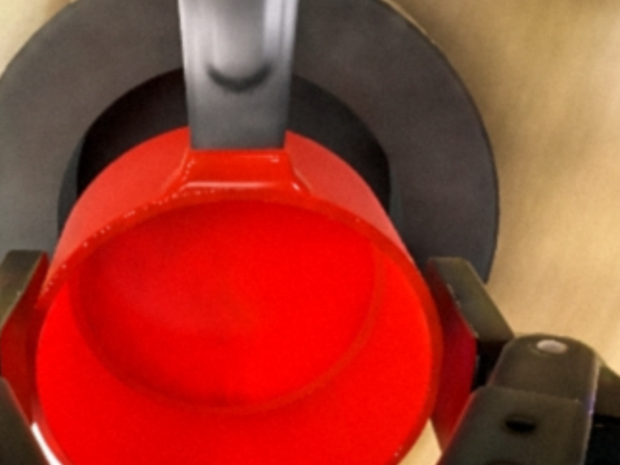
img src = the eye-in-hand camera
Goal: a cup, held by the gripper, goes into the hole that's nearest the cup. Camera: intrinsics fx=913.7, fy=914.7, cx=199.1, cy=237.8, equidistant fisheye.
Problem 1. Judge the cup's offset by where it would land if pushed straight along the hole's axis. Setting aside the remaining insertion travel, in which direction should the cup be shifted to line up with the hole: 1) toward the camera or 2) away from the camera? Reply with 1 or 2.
1
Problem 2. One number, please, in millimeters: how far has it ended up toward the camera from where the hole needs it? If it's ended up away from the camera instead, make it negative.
-4.3 mm
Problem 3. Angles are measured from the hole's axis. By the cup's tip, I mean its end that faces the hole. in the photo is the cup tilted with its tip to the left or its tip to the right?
left
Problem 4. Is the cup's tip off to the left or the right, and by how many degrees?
The left, 4.9°
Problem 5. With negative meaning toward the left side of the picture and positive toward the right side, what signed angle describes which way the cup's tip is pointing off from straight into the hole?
-4.9°
